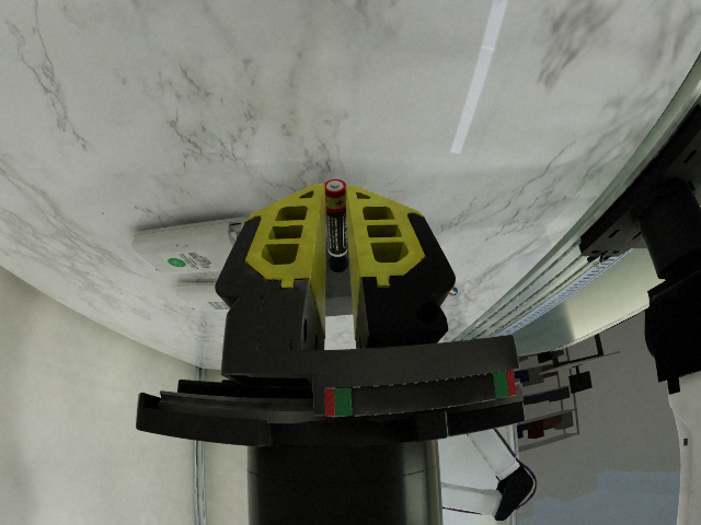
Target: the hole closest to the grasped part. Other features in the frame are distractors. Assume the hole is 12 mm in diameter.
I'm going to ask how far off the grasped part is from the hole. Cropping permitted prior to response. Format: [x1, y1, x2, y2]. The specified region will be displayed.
[300, 170, 420, 290]
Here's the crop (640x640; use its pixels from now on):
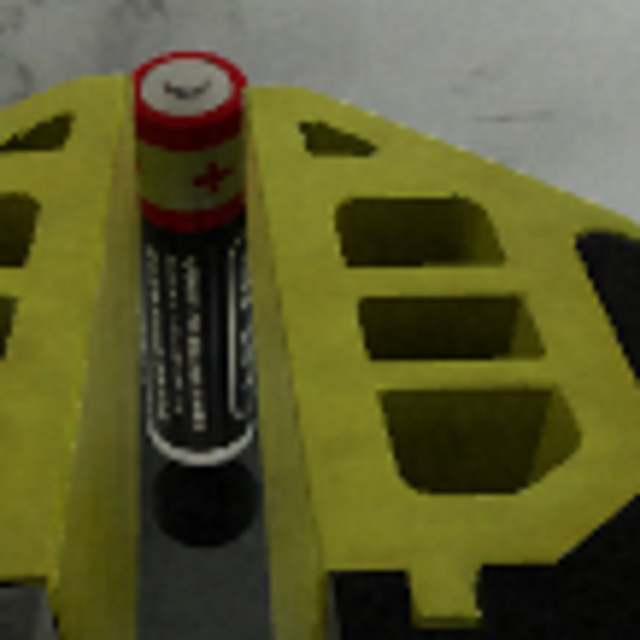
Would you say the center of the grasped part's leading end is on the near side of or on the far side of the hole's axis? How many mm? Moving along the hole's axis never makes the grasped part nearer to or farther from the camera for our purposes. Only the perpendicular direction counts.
Near side, 1.9 mm
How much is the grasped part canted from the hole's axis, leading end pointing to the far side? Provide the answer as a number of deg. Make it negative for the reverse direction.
-10
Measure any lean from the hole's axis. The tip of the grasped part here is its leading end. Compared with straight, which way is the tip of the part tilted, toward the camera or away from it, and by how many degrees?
Toward the camera, 10°
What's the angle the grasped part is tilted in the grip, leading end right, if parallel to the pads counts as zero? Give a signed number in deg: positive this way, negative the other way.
0
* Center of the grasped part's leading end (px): (202, 430)
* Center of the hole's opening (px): (204, 499)
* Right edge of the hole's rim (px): (259, 494)
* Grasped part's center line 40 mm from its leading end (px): (187, 119)
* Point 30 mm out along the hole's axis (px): (193, 354)
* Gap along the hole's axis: 18.8 mm
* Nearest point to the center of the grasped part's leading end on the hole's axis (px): (197, 413)
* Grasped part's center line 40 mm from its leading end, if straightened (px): (183, 183)
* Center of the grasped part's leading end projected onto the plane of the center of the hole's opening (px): (208, 514)
